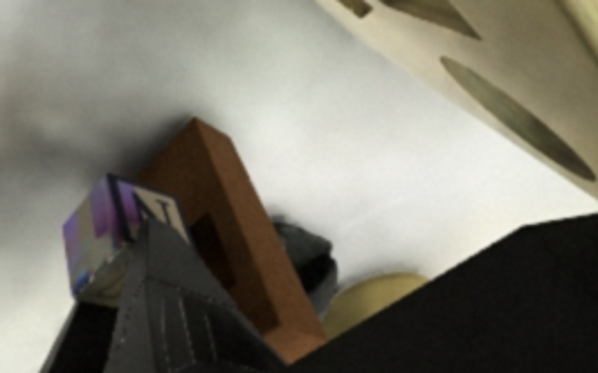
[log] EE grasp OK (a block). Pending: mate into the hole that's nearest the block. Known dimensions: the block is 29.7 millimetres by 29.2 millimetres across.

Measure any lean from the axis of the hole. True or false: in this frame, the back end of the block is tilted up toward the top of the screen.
False

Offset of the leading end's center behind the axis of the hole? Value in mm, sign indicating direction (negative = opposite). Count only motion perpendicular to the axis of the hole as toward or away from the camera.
-4

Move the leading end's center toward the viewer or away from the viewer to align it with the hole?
Away

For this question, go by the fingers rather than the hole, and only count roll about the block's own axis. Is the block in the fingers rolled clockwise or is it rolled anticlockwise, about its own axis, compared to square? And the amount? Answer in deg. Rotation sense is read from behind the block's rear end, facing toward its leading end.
Anticlockwise, 0.1 degrees

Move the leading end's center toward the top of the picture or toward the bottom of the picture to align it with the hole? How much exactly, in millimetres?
Down, 2 mm

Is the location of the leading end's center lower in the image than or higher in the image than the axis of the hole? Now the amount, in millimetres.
Higher, 2 mm
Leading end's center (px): [163, 254]
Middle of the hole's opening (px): [189, 270]
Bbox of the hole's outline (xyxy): [152, 209, 236, 333]
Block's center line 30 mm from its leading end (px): [88, 234]
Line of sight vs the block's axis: 52.1 degrees
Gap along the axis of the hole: 16 mm
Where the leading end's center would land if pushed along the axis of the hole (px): [198, 268]
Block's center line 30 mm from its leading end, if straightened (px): [90, 226]
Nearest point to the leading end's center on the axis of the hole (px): [155, 257]
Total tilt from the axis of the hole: 5.0 degrees
